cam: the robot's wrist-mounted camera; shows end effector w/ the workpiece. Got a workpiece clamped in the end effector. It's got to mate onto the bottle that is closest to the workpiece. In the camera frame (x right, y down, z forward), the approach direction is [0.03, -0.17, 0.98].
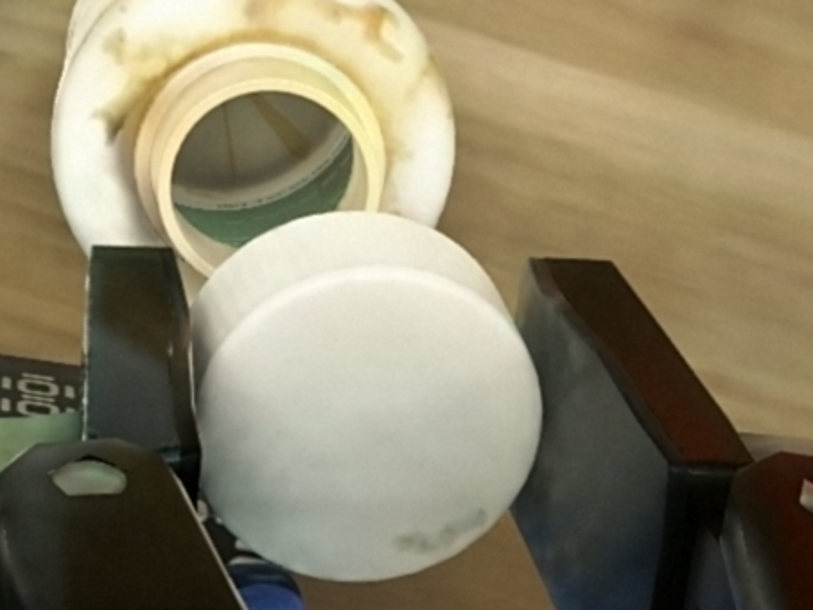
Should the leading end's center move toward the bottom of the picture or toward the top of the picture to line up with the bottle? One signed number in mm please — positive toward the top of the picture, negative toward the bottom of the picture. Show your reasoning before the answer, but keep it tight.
Leading end at [342, 367], bottle at [268, 188]
Gap along the axis ≈ 33.1 mm
Pushed straight on, it lands at [303, 266]
Its miss has a component of 77.7 px toward the bottom of the picture
Scale that way ≈ 10.2 px/mm
Offset = 77.7 / 10.2 = 7.6 mm
=> +7.6
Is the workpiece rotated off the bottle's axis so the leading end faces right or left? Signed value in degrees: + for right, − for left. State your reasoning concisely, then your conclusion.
Leading end at [342, 367]
10 mm back along its center line: [363, 425]
If it were straight, that would be at [357, 406]
The difference has a component of 7.2 px right
At about 13.27 px/mm, that's 7.2 / 13.27 = 0.5 mm
Its back end leans asin(0.5 / 10) = 3° that way, so its leading end points left
=> -3
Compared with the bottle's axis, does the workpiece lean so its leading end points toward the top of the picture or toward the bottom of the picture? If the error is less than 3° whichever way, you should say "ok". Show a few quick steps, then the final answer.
Leading end at [342, 367]
10 mm back along its center line: [363, 425]
If it were straight, that would be at [357, 406]
The difference has a component of 20.0 px toward the bottom of the picture
At about 12.68 px/mm, that's 20.0 / 12.68 = 1.6 mm
Its back end leans asin(1.6 / 10) = 9° that way, so its leading end points toward the top of the picture
=> Up
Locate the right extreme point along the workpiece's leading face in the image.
[512, 365]
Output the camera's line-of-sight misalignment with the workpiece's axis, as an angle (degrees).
28
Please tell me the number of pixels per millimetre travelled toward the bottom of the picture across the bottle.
10.3
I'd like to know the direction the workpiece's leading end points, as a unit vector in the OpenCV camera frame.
[-0.02, -0.32, 0.95]
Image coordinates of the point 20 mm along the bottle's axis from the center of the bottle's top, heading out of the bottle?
[287, 236]
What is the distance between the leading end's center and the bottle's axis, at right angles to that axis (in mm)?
8.4
